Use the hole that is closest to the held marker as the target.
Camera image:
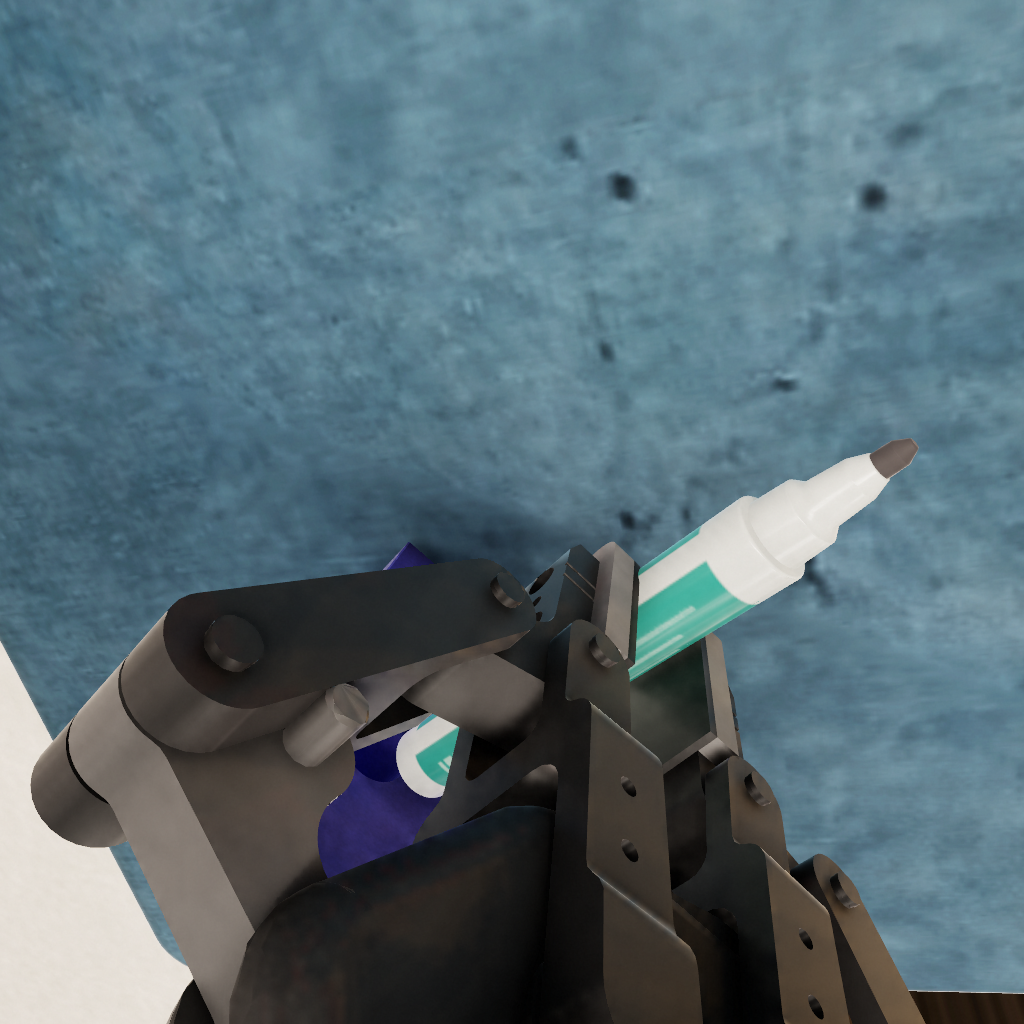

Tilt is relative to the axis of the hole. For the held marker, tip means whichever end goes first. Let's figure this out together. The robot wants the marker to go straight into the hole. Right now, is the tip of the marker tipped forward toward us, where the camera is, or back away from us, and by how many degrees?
Back away from us, 7 degrees.
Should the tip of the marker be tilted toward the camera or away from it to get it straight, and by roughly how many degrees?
Toward the camera, 7°
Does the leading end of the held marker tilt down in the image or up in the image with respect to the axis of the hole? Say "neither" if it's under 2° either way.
up
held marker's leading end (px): (425, 763)
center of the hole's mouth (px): (375, 747)
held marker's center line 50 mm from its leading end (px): (563, 672)
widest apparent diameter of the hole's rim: 75 px
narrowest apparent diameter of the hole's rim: 53 px
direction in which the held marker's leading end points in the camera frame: [-0.63, 0.54, 0.57]
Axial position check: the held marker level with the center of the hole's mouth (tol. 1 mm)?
no
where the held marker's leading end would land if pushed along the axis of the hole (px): (397, 787)
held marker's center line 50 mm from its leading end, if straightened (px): (561, 644)
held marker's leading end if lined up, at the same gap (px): (402, 722)
